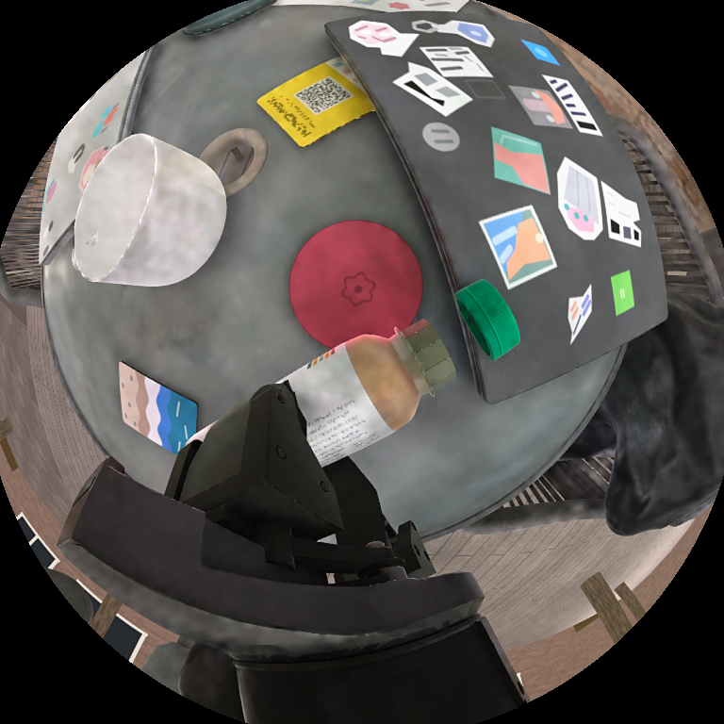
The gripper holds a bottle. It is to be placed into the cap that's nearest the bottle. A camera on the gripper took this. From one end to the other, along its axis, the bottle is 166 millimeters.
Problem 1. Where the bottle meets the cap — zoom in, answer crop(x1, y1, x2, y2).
crop(310, 180, 550, 420)
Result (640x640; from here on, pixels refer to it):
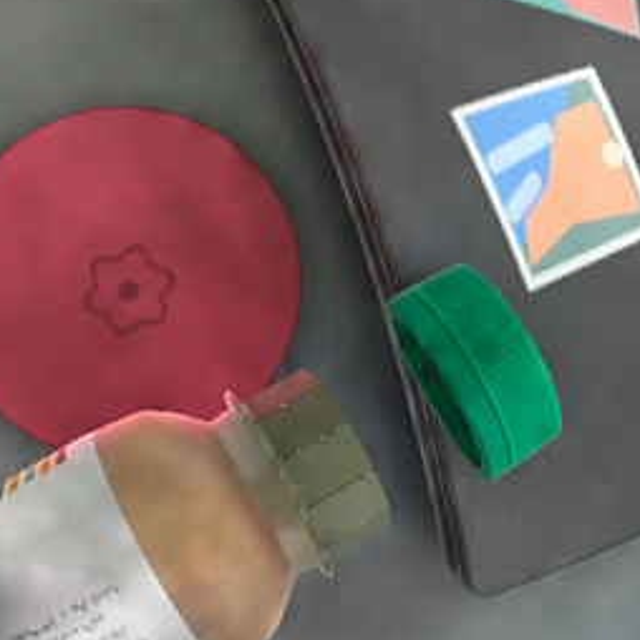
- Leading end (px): [344, 447]
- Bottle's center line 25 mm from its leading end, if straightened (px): [234, 511]

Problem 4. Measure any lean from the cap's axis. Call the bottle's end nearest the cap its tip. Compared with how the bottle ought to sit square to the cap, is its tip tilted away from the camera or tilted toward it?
Away from the camera

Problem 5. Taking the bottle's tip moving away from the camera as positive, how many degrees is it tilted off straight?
10°

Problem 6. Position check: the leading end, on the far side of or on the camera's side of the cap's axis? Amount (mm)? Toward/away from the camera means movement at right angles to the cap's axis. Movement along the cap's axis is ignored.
Unclear from this view: somewhere between 8 mm to the camera's side and 8 mm to the far side. A closer look or another angle would help.
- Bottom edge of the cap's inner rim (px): [479, 468]
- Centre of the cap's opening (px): [436, 392]
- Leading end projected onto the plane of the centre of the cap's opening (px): [439, 391]

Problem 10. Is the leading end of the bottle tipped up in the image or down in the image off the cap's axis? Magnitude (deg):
0 degrees
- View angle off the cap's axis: 82 degrees
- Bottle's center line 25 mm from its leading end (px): [232, 511]
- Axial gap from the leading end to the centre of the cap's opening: 22 mm
